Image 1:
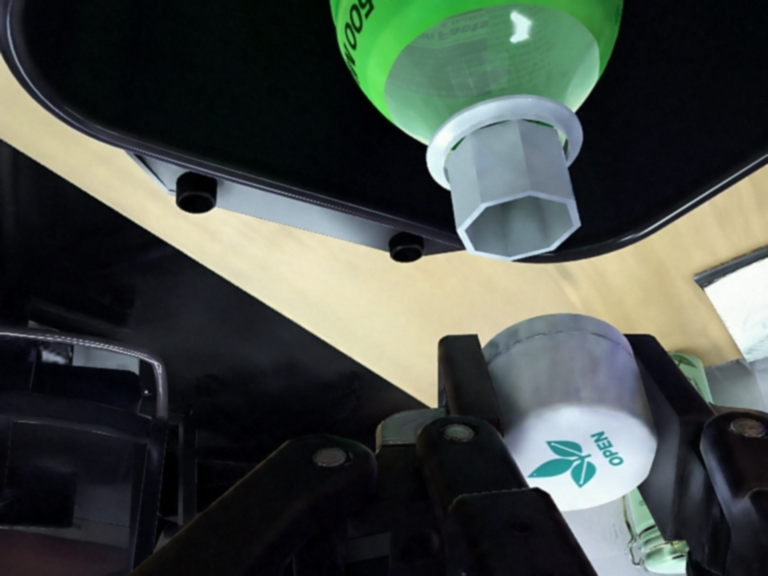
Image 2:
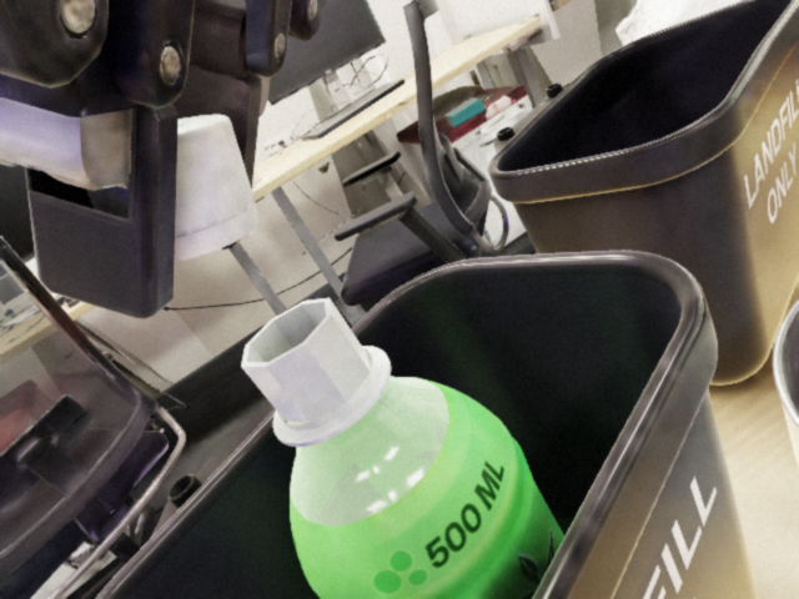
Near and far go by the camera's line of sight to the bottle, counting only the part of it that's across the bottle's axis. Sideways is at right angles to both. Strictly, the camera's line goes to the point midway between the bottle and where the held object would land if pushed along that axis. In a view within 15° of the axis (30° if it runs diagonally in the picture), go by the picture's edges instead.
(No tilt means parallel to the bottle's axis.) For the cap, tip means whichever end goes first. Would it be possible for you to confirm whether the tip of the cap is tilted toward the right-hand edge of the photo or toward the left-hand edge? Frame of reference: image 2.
It is tilted toward the left-hand edge.
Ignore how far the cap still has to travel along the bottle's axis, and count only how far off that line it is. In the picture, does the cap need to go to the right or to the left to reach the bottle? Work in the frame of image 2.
It needs to go to the right.
